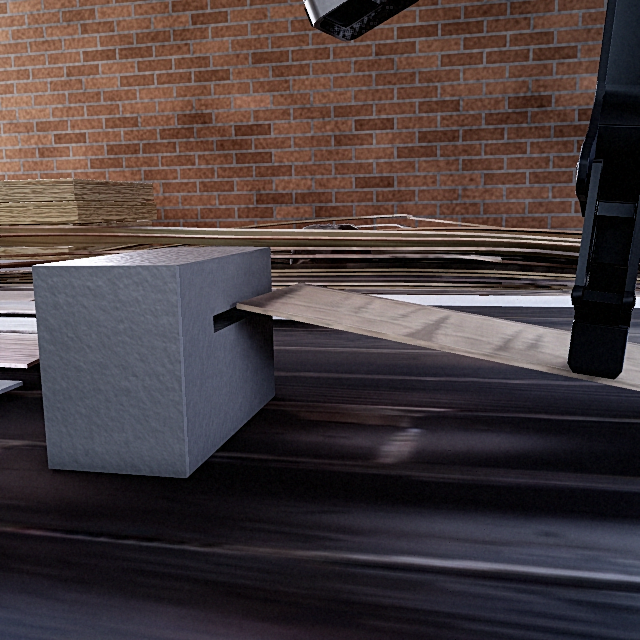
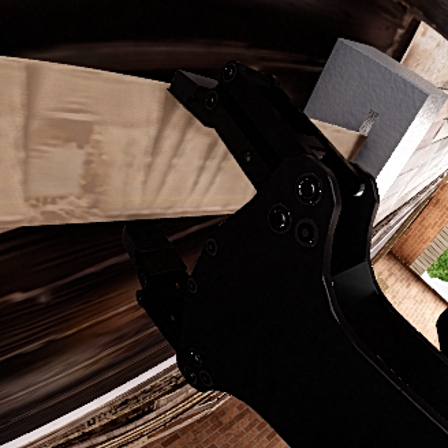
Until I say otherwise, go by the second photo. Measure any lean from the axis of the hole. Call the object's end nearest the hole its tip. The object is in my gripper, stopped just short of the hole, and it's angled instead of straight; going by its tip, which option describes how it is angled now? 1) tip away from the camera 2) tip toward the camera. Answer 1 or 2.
1
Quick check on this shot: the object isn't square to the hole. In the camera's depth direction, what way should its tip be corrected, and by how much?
Toward the camera, 4°
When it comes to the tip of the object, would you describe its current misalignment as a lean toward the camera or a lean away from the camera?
Away
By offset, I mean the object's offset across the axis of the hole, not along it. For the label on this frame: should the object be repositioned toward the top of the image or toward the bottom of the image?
Top
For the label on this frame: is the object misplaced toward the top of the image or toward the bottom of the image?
Bottom
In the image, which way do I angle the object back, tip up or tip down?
Tip up
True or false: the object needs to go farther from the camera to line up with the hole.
False
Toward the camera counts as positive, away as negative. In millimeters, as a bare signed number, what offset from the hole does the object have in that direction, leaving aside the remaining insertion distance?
-6.9
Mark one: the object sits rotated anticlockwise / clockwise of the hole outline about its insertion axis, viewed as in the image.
anticlockwise
